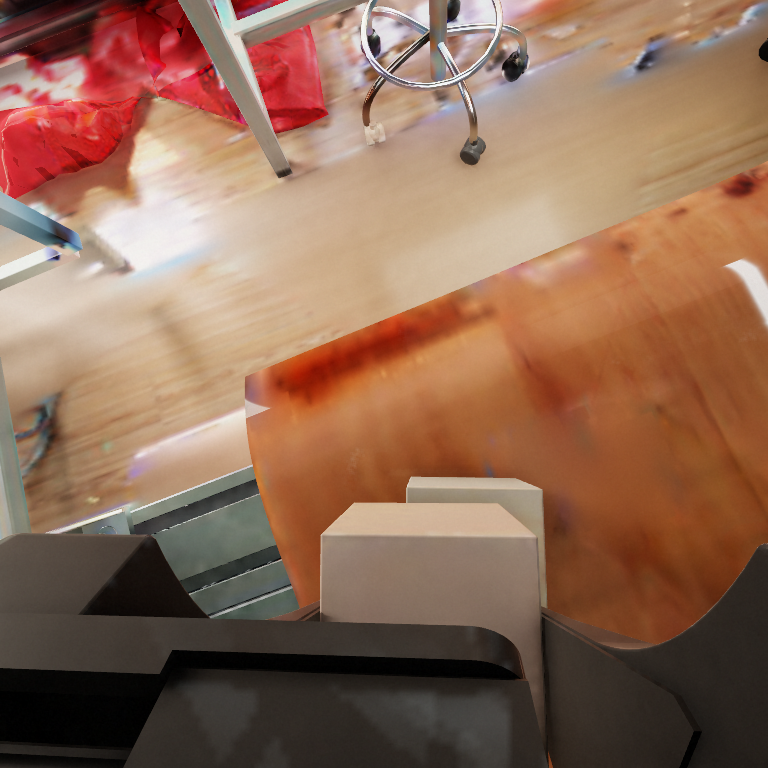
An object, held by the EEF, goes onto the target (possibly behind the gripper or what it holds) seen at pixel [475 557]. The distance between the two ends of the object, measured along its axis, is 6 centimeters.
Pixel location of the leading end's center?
[426, 578]

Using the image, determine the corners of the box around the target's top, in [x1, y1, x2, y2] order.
[405, 486, 549, 635]

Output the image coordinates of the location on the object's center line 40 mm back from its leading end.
[428, 619]

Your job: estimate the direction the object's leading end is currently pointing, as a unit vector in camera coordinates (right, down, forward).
[0.08, 0.12, 0.99]

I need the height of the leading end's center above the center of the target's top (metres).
0.015 m

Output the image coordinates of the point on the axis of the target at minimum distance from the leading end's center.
[479, 568]

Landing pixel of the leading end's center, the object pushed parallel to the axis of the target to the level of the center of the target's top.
[426, 567]

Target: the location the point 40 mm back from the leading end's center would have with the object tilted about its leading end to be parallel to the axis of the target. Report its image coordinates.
[426, 618]

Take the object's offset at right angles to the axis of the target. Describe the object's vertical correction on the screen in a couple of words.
Move it up

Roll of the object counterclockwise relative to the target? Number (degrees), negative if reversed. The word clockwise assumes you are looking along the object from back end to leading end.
+1
